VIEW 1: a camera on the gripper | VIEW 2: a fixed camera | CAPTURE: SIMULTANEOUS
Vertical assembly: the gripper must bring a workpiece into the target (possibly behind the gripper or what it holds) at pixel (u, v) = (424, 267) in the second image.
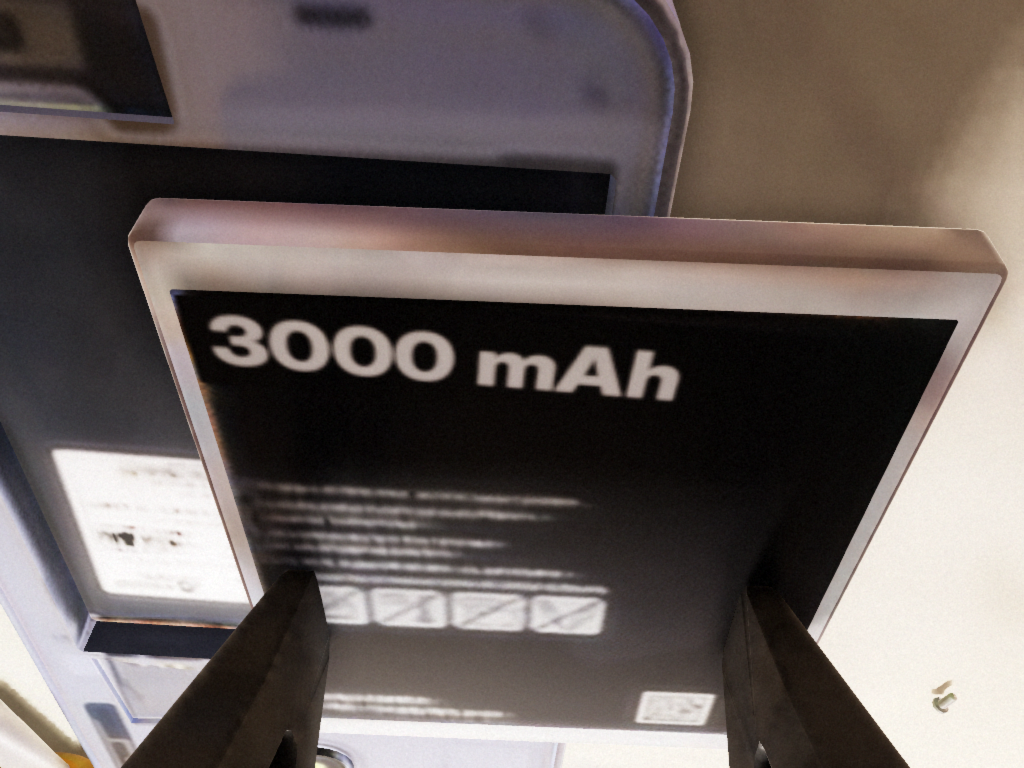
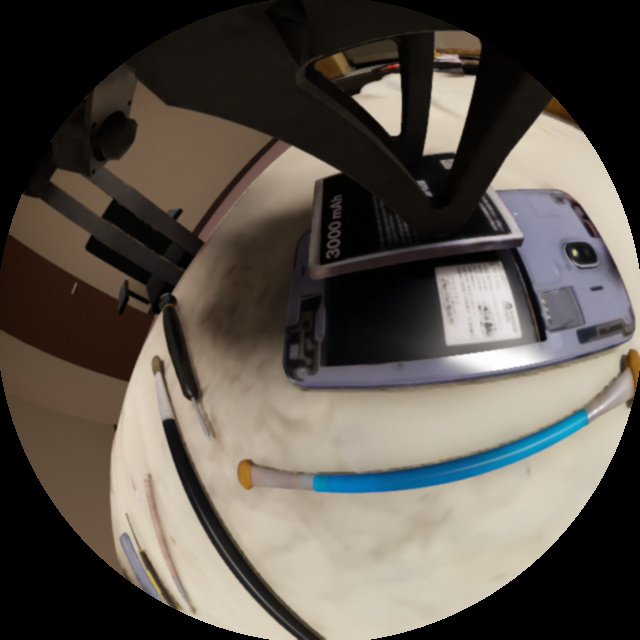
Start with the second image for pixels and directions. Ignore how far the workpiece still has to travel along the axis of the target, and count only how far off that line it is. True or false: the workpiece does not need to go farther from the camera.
True
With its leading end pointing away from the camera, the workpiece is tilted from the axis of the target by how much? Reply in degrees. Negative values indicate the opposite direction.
-0.3
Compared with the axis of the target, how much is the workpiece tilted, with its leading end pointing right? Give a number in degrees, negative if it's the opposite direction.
-2.5
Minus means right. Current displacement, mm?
3.4 mm
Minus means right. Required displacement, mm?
-3.4 mm
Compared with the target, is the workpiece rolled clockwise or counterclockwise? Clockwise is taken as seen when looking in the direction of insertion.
counterclockwise
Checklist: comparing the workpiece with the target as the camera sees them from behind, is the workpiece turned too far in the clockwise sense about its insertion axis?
No
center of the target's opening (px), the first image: (277, 475)
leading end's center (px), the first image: (541, 532)
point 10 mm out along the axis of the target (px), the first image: (255, 547)
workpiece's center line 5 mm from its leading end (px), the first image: (541, 572)
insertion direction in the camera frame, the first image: [0.03, -0.66, 0.75]
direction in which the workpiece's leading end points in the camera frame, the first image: [0.03, -0.70, 0.72]
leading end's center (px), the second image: (403, 202)
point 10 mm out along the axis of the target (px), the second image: (422, 250)
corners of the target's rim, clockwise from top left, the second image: (327, 228), (488, 197), (548, 341), (320, 367)
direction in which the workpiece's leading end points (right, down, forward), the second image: [0.40, 0.37, 0.84]
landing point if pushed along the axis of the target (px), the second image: (406, 214)
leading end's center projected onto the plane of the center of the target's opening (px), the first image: (542, 482)
